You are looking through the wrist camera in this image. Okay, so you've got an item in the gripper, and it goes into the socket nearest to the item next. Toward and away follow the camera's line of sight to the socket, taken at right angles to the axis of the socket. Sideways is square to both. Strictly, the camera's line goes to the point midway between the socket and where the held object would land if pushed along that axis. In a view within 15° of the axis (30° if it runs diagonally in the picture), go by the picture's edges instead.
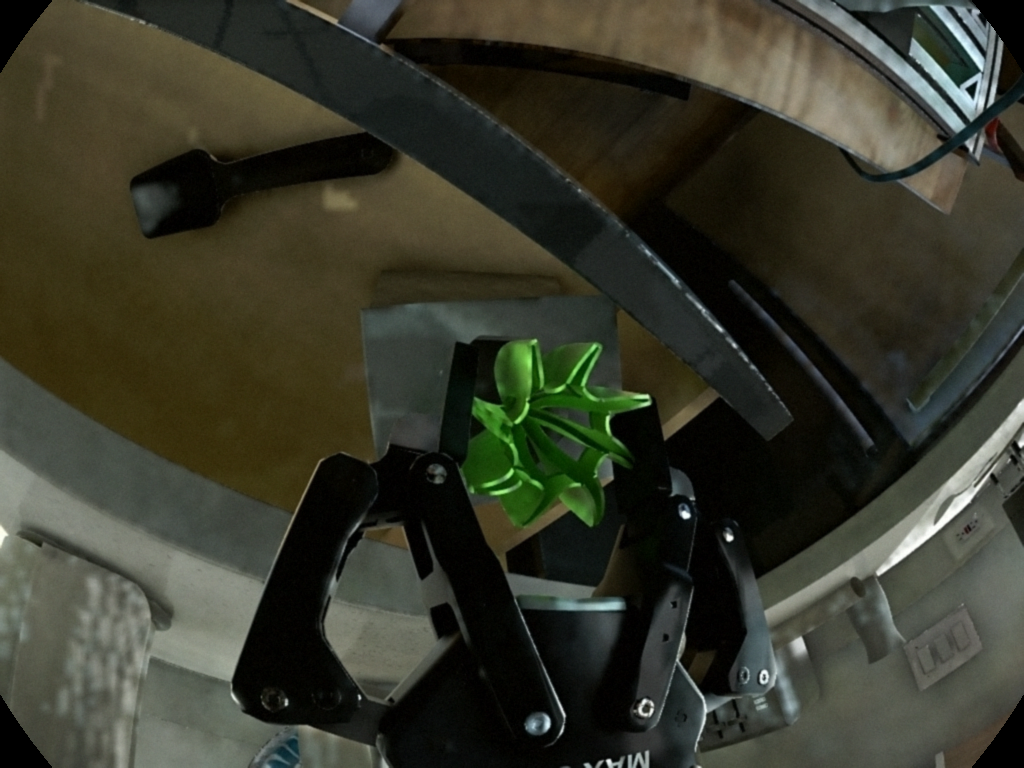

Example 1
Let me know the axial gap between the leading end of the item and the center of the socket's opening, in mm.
5
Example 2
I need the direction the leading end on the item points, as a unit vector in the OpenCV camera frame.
[-0.30, -0.12, 0.95]
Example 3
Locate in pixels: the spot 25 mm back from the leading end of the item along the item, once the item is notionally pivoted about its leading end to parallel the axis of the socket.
(537, 419)
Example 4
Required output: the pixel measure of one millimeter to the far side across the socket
2.4
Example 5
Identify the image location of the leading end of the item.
(514, 411)
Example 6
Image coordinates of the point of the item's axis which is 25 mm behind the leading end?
(536, 424)
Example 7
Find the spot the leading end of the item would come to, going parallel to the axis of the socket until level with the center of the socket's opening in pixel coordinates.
(510, 409)
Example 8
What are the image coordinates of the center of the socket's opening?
(505, 406)
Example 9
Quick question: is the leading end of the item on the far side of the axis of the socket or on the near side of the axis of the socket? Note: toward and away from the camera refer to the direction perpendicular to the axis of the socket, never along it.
Far side
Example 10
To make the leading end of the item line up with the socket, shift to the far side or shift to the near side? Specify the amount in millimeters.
2 mm to the near side
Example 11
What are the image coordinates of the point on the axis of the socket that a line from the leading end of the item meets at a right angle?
(509, 407)
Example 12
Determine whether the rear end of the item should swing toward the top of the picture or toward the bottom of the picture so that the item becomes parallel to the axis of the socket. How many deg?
4° up
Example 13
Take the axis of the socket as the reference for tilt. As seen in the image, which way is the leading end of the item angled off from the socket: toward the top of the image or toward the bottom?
top
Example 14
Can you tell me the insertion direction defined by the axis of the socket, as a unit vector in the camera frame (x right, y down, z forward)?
[-0.31, -0.05, 0.95]
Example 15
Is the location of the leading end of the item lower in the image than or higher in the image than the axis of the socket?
Lower
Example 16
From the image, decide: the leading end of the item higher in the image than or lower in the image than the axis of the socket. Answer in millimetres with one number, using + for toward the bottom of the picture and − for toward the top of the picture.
+1
